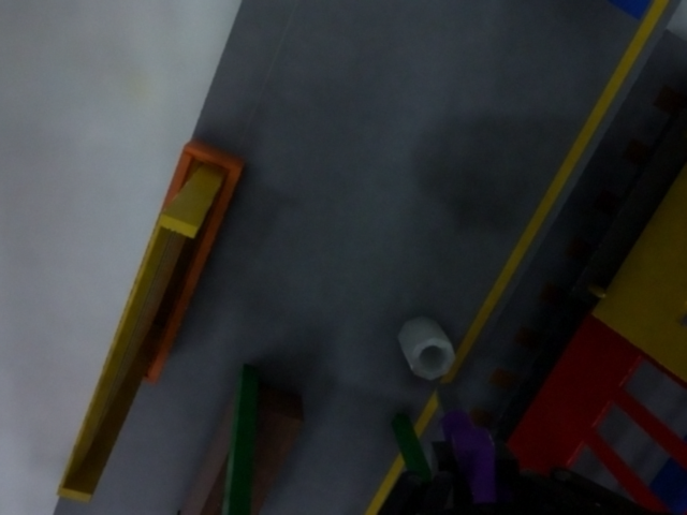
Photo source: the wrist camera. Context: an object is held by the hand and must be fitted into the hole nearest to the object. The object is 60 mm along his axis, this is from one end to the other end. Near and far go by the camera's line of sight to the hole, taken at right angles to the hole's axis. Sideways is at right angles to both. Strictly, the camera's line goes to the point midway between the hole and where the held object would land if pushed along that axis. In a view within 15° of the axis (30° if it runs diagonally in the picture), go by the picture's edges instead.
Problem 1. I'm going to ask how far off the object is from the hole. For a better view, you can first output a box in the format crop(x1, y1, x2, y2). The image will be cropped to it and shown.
crop(360, 330, 480, 450)
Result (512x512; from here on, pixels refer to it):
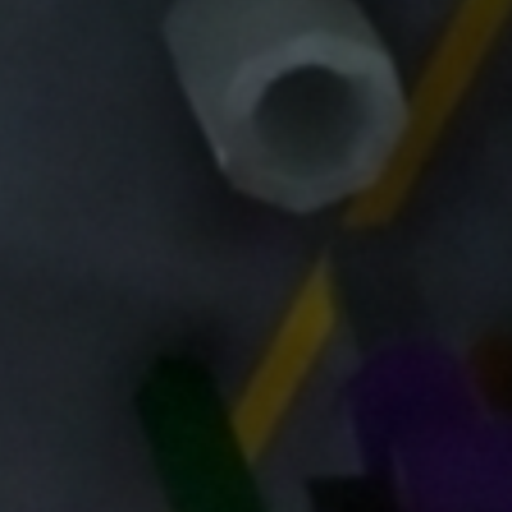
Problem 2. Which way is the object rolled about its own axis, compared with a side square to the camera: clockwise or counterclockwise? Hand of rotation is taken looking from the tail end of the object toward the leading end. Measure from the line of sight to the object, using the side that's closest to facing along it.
Clockwise
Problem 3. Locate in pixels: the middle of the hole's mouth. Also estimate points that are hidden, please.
[311, 123]
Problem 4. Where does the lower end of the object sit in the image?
[358, 247]
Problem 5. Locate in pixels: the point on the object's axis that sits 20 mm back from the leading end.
[399, 369]
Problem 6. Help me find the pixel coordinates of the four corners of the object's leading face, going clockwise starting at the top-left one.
[323, 222], [389, 214], [393, 270], [328, 278]
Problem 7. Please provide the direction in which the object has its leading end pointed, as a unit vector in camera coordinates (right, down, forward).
[-0.01, -0.33, 0.94]
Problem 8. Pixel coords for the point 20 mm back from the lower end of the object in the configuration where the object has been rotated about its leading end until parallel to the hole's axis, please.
[424, 365]
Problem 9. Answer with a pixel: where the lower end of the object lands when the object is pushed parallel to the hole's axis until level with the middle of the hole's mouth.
[292, 128]
